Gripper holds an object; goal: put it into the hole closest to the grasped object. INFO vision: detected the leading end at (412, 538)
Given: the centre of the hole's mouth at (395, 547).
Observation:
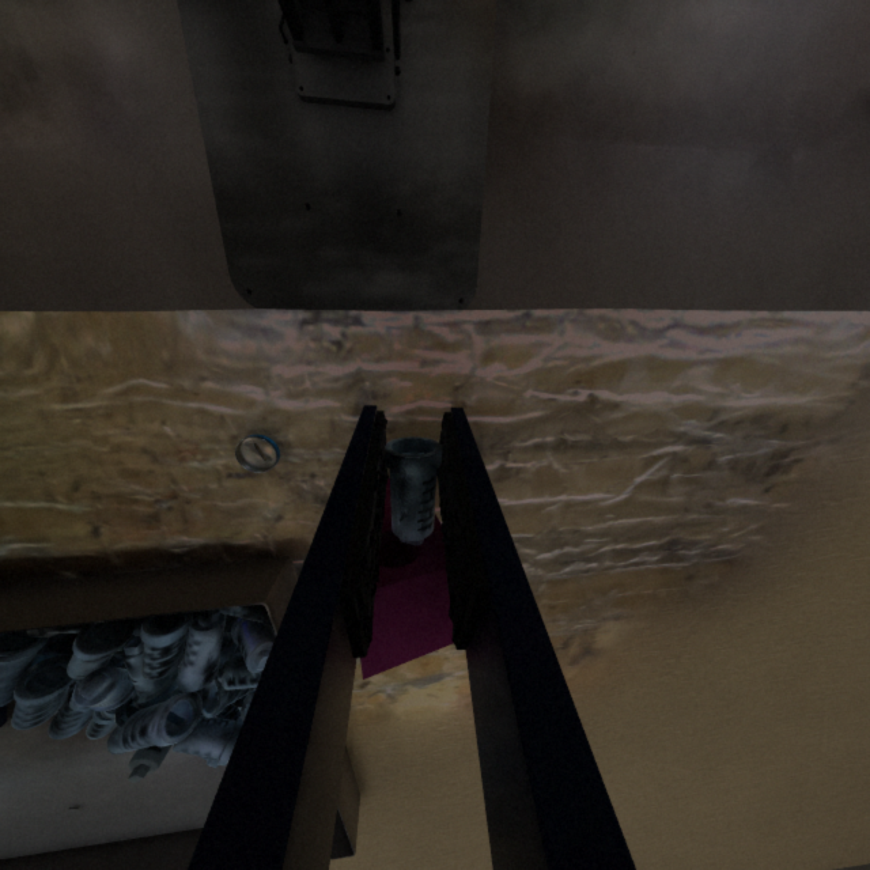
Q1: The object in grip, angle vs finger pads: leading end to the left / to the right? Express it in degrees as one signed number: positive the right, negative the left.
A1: +1
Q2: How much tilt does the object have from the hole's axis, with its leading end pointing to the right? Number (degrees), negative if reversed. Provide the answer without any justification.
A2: -1
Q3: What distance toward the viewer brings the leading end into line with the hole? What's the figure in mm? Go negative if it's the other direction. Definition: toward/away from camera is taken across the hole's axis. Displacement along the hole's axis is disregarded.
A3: +1.7
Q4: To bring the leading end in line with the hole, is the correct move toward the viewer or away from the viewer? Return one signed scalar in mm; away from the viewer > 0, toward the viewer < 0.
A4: -1.7
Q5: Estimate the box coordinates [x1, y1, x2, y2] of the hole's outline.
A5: [368, 529, 421, 567]
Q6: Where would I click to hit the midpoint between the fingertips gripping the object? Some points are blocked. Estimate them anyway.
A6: (413, 444)
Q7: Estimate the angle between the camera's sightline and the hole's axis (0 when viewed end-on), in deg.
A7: 49°
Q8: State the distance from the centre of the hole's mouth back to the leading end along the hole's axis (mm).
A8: 1.5 mm
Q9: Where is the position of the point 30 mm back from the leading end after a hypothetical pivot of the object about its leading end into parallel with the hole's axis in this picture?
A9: (412, 456)
